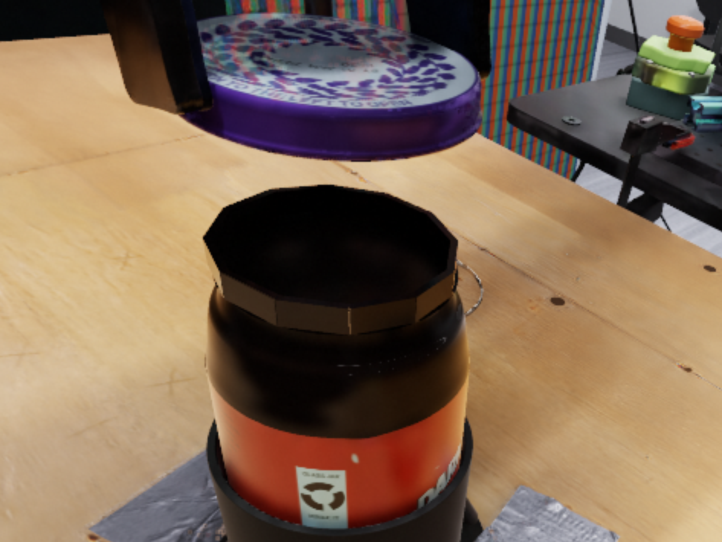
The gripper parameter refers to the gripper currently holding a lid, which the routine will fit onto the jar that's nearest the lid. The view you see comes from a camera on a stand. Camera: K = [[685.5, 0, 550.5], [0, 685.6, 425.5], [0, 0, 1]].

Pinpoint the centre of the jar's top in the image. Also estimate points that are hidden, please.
(338, 238)
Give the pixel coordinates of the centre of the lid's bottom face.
(332, 100)
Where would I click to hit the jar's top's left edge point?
(204, 233)
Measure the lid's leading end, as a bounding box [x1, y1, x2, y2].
[164, 53, 481, 162]
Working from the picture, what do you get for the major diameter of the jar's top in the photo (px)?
254 px
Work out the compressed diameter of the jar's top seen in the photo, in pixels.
121 px
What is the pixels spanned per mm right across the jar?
4.2
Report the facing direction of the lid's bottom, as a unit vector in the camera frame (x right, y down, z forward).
[-0.16, 0.73, 0.66]
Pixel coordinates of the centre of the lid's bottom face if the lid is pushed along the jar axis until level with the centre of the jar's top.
(337, 228)
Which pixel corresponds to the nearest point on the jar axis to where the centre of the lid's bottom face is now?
(333, 109)
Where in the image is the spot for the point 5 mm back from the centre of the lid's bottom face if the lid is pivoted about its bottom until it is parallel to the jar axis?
(331, 76)
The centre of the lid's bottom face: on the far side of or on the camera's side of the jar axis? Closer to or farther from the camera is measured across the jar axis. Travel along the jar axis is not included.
Far side
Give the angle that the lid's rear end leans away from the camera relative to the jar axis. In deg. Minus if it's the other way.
1
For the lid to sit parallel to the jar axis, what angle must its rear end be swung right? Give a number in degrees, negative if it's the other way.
1
